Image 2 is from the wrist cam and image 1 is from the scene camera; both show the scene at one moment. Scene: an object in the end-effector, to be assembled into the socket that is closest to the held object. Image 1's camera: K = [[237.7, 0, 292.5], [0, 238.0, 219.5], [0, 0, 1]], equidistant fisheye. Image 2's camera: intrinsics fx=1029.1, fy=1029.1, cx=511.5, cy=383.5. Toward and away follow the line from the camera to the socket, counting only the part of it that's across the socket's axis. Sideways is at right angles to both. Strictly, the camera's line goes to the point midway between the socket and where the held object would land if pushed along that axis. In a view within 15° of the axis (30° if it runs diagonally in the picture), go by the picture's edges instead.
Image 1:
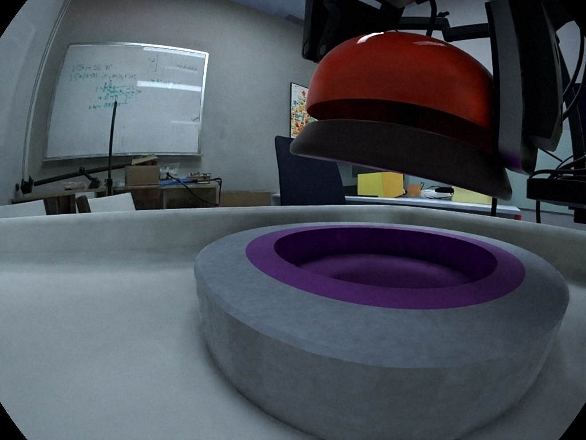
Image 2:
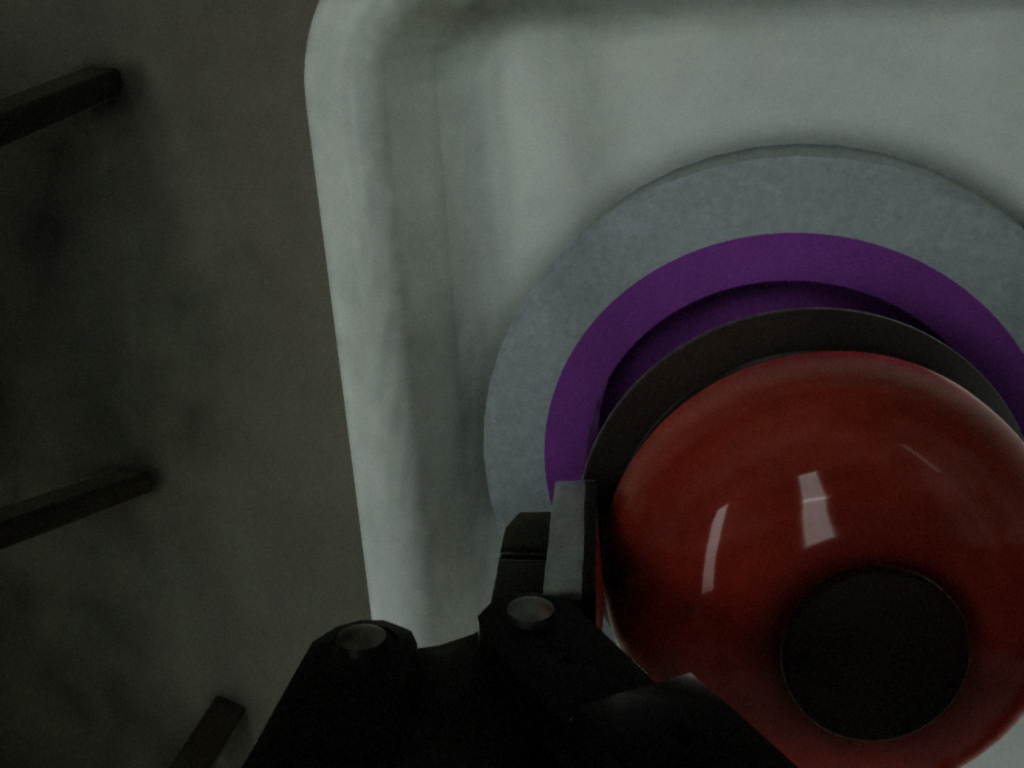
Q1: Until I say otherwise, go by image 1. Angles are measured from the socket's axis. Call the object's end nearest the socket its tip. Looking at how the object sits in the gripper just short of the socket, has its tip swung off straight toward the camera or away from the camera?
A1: Its tip has swung 5° away from the camera.
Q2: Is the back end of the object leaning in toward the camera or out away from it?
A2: toward
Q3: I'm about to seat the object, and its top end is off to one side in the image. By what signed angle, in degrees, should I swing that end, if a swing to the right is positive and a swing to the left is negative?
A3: -10°
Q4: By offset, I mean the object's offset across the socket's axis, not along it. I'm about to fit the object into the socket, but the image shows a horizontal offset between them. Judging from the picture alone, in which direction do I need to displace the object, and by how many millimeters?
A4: Left, 3.4 mm.
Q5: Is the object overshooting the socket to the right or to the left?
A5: right
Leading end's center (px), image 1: [398, 174]
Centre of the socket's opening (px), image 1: [385, 244]
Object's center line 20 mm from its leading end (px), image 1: [408, 114]
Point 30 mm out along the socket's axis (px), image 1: [388, 151]
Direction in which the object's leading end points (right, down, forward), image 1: [-0.14, 0.95, 0.27]
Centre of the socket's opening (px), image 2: [783, 475]
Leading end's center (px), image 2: [797, 519]
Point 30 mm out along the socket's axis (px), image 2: [781, 553]
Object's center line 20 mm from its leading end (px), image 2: [825, 575]
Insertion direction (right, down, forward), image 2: [0.25, -0.33, 0.91]
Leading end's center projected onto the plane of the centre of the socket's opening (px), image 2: [797, 463]
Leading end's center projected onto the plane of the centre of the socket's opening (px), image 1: [395, 245]
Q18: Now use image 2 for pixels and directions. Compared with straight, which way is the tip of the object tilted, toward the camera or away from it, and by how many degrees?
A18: Away from the camera, 3°
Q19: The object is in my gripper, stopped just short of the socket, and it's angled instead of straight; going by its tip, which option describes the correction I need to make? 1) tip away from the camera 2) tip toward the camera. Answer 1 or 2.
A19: 2
